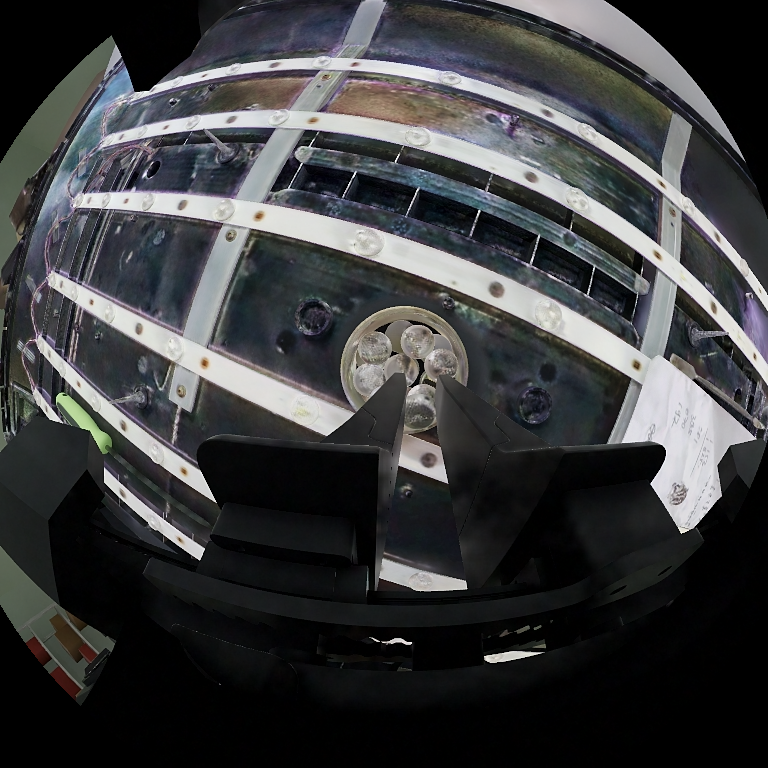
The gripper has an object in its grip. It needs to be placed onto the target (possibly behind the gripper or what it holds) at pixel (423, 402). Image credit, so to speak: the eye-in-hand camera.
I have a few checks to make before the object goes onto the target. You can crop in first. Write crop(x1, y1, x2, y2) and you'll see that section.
crop(360, 350, 460, 450)
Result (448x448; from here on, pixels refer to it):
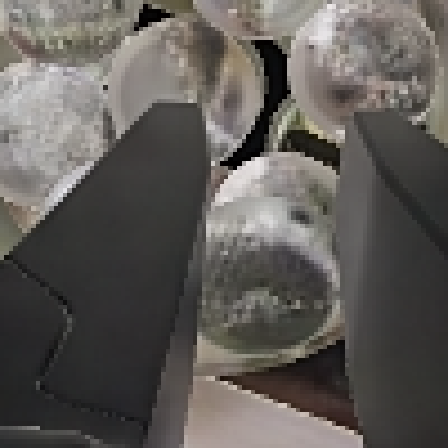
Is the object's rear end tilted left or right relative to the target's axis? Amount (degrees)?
right, 2.9°
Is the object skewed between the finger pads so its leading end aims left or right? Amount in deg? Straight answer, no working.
right, 1.0°
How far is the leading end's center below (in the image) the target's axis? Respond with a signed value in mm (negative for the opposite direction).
+0.6
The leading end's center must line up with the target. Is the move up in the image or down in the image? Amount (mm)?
up, 0.6 mm
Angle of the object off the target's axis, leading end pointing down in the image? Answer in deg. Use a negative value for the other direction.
-19.8
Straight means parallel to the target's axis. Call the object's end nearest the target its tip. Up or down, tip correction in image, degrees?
Down 19.8°
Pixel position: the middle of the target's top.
(284, 233)
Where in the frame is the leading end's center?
(258, 272)
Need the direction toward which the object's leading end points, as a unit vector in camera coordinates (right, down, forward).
[0.04, -0.42, 0.91]
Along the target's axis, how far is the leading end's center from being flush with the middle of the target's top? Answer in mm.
Unclear from nearly end-on: roughly 10 to 25 mm. A look from the side would settle it.
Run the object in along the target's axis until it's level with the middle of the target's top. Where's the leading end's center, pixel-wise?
(256, 239)
